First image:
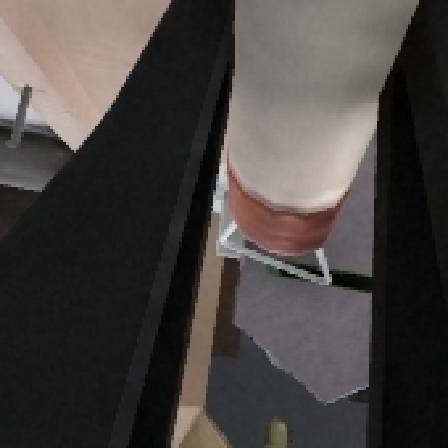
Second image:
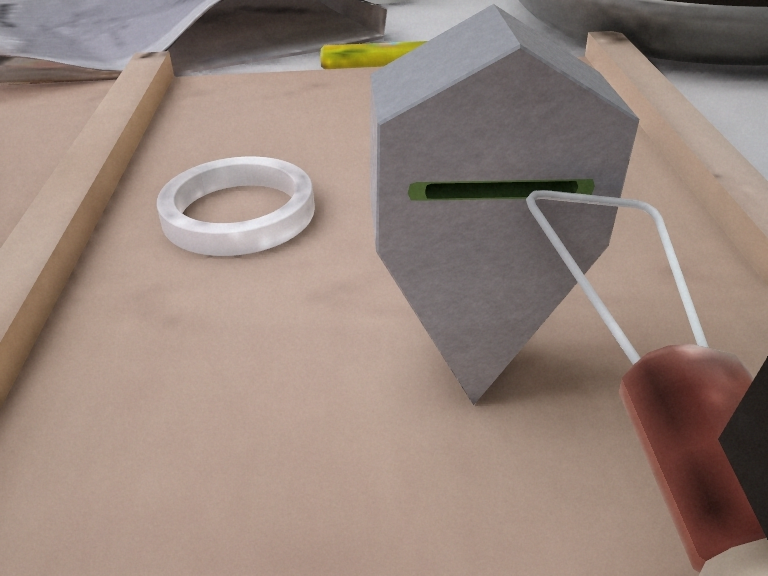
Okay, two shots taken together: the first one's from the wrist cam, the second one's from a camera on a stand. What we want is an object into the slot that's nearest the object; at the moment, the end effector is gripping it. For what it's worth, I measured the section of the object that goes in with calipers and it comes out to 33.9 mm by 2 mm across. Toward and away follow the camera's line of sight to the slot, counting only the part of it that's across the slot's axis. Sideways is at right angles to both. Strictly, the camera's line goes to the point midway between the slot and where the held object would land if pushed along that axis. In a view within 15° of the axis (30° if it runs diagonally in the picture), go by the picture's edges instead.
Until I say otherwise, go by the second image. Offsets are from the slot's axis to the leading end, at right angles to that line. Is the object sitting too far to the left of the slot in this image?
No
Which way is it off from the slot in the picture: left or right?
Right
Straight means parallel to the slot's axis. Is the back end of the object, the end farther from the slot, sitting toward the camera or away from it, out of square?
Away from it
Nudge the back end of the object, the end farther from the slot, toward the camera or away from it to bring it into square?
Toward the camera
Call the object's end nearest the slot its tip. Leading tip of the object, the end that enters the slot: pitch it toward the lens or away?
Away
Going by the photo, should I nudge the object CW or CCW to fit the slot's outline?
Nudge it 11° CCW.
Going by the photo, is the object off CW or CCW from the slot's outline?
It's off 11° CW.
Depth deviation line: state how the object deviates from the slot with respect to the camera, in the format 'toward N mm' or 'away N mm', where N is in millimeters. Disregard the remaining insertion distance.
away 11.0 mm
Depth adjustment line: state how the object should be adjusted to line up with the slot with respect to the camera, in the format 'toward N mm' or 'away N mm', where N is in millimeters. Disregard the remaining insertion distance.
toward 11.0 mm
